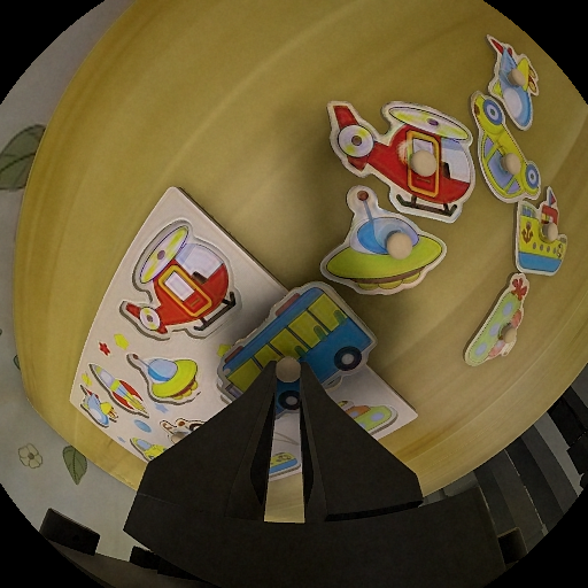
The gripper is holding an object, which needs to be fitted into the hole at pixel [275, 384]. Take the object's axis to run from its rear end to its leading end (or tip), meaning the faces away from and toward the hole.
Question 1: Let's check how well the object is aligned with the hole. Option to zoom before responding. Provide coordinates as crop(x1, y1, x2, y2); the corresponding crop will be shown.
crop(160, 160, 480, 480)
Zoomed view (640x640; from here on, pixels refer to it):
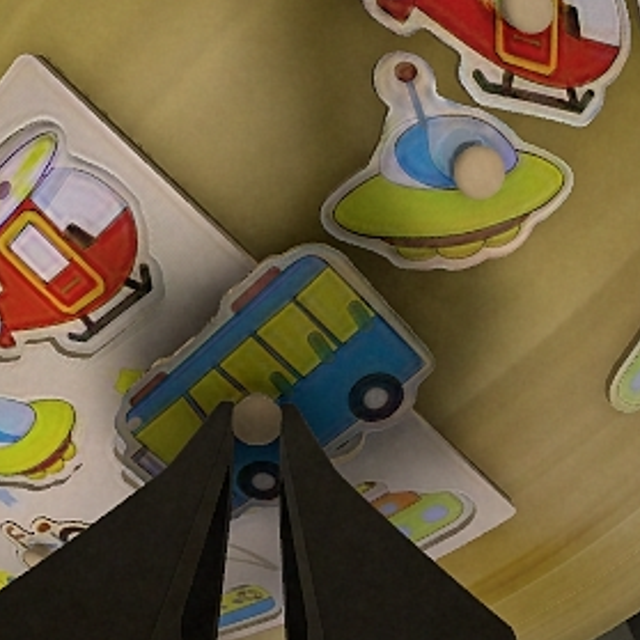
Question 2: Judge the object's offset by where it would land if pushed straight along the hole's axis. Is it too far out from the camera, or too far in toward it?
Too far in toward the camera, 26 mm.
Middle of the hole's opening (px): [232, 448]
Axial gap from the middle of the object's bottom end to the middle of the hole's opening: 10 mm
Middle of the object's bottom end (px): [260, 404]
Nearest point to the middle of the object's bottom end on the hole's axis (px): [228, 473]
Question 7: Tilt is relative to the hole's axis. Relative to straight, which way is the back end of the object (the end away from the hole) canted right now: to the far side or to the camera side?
Camera side
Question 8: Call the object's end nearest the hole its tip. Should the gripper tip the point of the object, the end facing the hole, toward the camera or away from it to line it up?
Toward the camera
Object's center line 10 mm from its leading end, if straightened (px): [258, 431]
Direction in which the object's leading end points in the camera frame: [0.02, -0.23, 0.97]
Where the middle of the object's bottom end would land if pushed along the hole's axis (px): [262, 380]
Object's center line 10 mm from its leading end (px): [258, 426]
